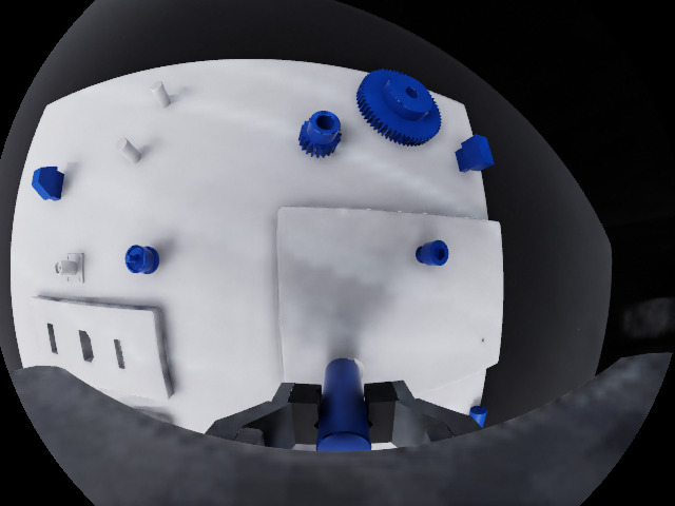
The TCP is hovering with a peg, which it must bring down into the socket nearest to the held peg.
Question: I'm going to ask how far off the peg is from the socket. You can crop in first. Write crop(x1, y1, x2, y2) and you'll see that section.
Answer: crop(250, 310, 410, 470)
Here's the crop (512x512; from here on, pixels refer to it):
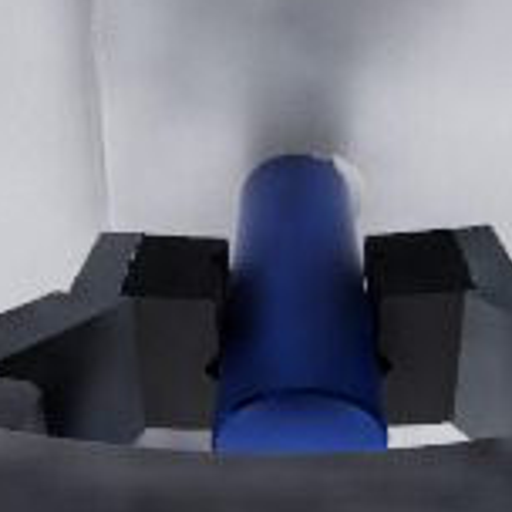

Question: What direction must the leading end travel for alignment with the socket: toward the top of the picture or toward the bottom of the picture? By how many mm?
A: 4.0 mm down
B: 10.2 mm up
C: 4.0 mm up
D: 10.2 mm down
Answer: A

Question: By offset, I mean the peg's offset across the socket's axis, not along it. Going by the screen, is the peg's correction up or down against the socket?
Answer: The correction is down on the screen.

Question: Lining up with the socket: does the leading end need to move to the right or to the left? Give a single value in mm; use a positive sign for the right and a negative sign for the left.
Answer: 4.8

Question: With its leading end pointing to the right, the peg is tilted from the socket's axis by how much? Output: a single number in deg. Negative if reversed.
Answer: 16

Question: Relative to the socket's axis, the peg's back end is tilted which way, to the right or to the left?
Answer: Left

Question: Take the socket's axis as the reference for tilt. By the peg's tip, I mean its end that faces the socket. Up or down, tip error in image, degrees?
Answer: Up 5°

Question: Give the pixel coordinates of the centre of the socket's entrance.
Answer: (313, 203)

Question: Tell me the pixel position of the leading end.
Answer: (295, 200)

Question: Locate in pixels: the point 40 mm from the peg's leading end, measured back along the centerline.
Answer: (298, 386)

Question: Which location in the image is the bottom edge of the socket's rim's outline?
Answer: (312, 250)

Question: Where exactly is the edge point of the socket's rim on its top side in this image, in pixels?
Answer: (313, 154)

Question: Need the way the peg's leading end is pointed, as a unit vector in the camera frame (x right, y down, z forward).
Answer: [0.01, -0.02, 1.00]

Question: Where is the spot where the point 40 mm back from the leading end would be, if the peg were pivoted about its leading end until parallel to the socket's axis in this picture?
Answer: (410, 346)

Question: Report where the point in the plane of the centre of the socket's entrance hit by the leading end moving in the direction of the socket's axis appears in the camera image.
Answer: (282, 184)
